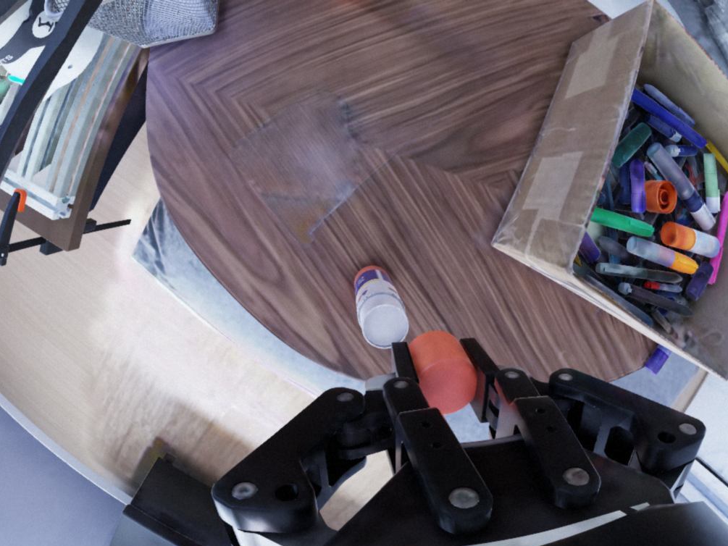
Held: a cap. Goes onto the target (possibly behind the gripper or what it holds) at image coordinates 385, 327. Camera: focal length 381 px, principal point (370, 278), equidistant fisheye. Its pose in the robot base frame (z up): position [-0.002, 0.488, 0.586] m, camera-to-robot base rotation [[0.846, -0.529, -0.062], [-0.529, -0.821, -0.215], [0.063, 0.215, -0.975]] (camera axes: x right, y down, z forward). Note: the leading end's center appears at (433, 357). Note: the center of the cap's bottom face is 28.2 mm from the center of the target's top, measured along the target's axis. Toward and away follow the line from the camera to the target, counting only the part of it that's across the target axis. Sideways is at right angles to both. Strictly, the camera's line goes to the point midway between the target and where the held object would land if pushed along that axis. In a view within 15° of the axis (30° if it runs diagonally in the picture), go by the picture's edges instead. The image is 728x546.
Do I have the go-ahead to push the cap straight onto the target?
No. Swing the cap's tail end 2° to the right and 4° toward the viewer, pivoting on its leading end. Shift the cap 15.2 mm to the left and 11.8 mm toward the viewer. Then push it straight on.
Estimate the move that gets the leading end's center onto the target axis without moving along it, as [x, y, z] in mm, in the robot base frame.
[-13.1, 14.1, 0.0]
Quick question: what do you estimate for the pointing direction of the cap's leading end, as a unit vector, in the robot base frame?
[0.05, 0.06, -1.00]
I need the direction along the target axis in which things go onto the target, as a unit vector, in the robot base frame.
[0.00, 0.00, -1.00]
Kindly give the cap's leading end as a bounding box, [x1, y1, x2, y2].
[403, 330, 462, 383]
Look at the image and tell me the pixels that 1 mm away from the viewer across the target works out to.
1.9
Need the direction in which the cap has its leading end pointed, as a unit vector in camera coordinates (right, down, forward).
[-0.06, -0.29, 0.95]
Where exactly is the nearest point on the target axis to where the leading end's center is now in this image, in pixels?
(391, 349)
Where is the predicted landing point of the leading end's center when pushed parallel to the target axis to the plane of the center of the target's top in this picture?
(421, 335)
